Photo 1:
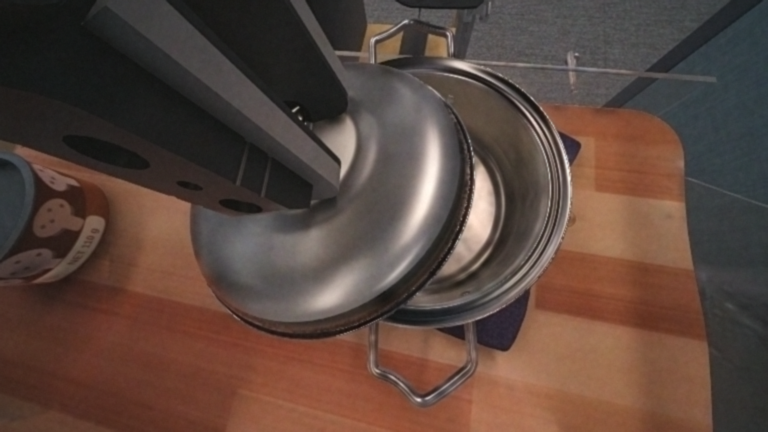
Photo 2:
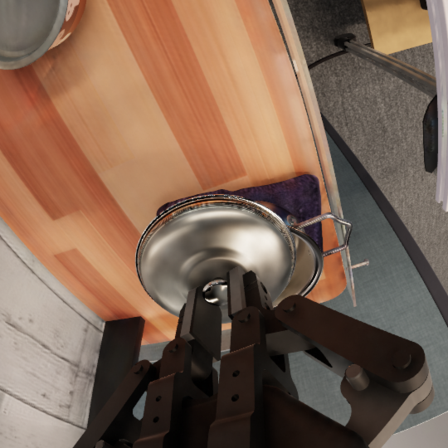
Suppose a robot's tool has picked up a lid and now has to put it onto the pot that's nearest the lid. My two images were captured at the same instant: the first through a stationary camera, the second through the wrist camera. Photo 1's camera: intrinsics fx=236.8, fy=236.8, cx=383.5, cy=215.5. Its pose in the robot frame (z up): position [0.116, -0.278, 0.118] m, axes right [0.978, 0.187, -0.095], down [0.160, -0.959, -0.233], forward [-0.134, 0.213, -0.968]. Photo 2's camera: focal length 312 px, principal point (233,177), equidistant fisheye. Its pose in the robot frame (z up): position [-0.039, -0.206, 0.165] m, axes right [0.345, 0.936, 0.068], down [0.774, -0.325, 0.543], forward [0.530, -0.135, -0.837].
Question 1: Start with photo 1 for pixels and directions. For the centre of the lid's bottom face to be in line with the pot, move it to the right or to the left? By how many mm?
Right, 29.8 mm

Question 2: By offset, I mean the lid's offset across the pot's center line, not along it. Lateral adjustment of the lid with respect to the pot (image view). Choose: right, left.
Right

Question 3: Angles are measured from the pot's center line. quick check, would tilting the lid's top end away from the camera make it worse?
yes

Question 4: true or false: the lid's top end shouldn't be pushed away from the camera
true

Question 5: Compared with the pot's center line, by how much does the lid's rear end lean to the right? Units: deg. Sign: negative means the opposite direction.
-5

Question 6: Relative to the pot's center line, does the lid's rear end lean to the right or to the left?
Left
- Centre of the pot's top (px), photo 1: (416,175)
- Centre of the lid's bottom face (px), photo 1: (320,177)
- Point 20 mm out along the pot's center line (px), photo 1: (419,145)
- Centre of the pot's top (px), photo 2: (247,277)
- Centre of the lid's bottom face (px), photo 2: (216,267)
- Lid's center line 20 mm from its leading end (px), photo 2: (219,291)
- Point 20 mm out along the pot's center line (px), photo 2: (250,302)
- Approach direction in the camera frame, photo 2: [-0.07, -0.54, 0.84]
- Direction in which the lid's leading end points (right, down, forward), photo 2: [-0.10, -0.37, 0.92]
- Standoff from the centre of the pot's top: 10.9 mm
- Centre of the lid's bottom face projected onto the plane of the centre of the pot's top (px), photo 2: (216,253)
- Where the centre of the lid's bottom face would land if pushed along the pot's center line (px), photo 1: (331,189)
